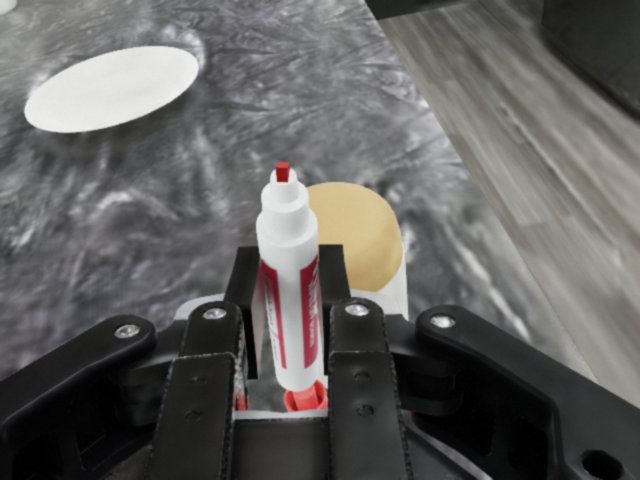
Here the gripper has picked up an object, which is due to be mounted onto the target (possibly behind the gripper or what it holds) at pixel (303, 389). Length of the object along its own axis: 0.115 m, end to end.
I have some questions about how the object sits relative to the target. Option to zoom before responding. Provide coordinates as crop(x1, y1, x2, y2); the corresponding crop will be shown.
crop(220, 290, 340, 410)
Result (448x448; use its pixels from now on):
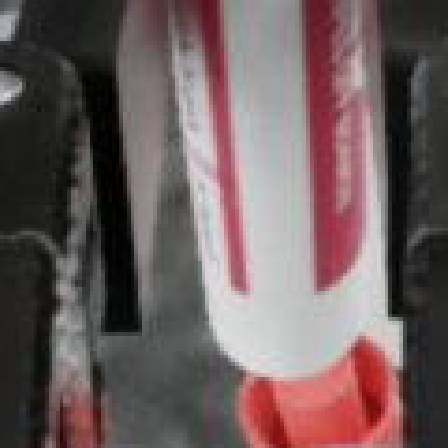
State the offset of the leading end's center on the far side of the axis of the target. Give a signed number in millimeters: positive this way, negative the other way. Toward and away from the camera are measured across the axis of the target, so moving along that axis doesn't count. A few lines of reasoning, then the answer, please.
Leading end at x=287, y=307, target at x=311, y=371
Gap along the axis ≈ 16.9 mm
Pushed straight on, it lands at x=312, y=394
Its miss has a component of 22.4 px towards the camera
Scale that way ≈ 7.53 px/mm
Offset = 22.4 / 7.53 = 3.0 mm
=> -3.0
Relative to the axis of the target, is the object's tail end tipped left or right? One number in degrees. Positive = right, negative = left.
+5
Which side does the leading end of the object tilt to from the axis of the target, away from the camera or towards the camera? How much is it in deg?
Away, 11 degrees
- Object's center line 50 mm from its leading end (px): x=270, y=58
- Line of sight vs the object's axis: 26 degrees
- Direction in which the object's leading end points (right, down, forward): [0.00, 0.63, 0.78]
